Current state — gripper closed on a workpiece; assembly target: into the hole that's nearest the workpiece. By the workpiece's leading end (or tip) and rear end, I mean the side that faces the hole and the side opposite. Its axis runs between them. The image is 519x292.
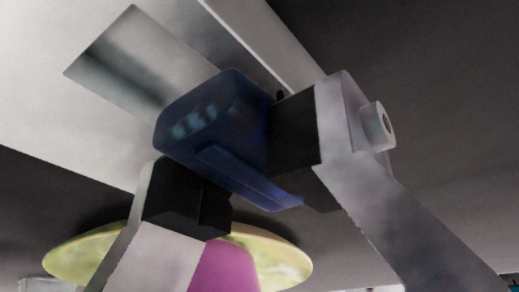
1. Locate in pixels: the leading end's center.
[256, 128]
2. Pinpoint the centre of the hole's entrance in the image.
[180, 99]
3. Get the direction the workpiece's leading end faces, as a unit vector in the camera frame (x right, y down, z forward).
[0.00, -0.85, 0.53]
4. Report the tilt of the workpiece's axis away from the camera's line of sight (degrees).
55 degrees
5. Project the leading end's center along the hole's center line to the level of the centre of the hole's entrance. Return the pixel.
[256, 120]
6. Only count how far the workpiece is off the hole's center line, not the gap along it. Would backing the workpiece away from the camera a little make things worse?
Yes
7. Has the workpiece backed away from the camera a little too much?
Yes
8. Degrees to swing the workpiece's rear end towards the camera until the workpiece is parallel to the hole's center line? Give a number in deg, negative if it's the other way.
1
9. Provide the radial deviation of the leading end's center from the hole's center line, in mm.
18.2 mm
